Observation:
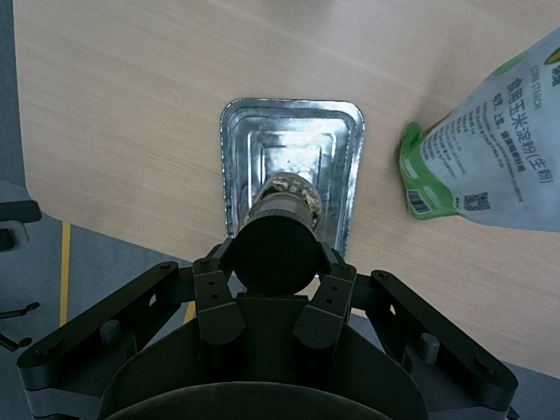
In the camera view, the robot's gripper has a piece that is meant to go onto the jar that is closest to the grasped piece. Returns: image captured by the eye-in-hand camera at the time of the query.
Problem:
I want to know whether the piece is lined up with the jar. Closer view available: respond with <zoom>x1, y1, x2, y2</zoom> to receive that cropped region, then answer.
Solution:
<zoom>200, 180, 340, 320</zoom>
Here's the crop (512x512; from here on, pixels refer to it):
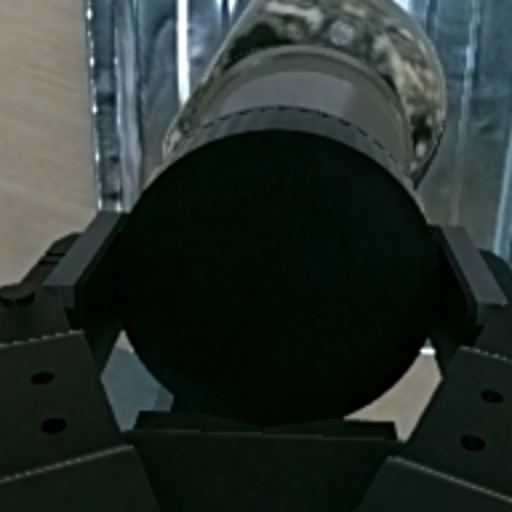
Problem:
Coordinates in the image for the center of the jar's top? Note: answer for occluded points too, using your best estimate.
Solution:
(299, 173)
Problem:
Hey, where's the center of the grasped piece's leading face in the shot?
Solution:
(280, 247)
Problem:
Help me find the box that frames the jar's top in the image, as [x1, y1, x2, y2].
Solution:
[193, 70, 406, 267]
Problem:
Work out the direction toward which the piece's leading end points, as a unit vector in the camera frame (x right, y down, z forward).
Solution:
[0.01, -0.22, 0.97]
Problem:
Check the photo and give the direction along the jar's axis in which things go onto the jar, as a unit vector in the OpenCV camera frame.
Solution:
[0.03, -0.30, 0.95]
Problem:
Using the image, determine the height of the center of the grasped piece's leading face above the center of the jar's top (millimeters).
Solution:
33.6
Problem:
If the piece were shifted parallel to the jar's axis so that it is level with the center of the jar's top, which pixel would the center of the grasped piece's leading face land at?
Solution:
(285, 184)
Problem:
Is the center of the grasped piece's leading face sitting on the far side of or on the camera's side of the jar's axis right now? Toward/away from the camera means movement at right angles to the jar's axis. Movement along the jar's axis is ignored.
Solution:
far side
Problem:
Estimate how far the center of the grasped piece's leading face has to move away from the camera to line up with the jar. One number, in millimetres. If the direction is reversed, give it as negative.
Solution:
-3.3
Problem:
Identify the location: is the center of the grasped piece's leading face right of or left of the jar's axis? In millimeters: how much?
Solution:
3.3 mm left
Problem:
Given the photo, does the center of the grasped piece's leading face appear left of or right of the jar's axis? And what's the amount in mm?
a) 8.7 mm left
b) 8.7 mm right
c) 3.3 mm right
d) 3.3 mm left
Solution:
d
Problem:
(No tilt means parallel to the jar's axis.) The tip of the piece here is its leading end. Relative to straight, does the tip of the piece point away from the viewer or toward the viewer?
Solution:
away
